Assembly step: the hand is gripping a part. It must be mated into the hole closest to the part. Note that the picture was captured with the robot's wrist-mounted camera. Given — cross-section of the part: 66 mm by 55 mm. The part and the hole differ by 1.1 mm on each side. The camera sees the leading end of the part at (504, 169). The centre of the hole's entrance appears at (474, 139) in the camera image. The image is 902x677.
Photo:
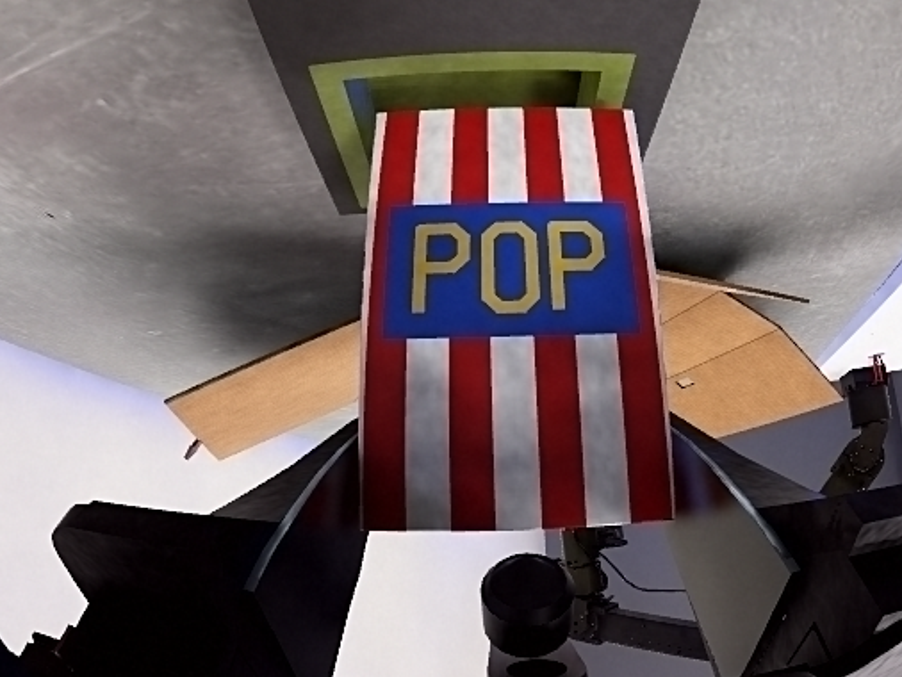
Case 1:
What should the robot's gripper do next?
Move the part 8.6 mm left and 2.9 mm to the near side. Then slide it straight in.
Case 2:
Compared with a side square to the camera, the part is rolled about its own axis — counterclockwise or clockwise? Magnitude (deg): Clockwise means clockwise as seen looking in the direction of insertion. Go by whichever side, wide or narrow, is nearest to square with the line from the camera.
1° clockwise
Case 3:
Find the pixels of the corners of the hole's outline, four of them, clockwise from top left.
(342, 80), (602, 70), (576, 189), (379, 196)
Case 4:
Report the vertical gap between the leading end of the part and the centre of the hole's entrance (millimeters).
9.9
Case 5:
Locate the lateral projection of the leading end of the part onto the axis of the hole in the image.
(475, 165)
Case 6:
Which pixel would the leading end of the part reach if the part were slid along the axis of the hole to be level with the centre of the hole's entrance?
(503, 143)
